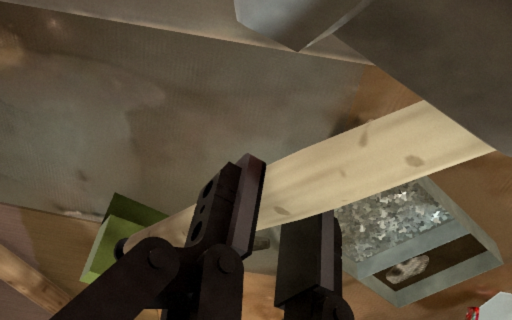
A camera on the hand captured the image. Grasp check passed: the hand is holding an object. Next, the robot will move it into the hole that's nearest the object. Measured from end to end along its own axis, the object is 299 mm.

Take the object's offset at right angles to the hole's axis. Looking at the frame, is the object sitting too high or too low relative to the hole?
Too low
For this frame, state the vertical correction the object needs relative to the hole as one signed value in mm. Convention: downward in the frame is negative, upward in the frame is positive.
+1.2 mm
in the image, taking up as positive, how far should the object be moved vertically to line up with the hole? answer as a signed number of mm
+1.2 mm
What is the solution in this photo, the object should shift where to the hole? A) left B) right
B
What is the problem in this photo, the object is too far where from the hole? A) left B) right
A
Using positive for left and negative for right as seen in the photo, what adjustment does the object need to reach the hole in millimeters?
-1.8 mm
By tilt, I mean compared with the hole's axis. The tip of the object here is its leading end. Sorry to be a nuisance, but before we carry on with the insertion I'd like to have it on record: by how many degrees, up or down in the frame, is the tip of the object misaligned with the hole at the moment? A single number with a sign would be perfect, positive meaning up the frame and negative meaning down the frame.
+7°
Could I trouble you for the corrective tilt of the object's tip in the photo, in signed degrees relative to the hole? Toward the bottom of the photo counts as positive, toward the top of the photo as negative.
+7°
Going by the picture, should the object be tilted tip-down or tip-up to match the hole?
tip-down
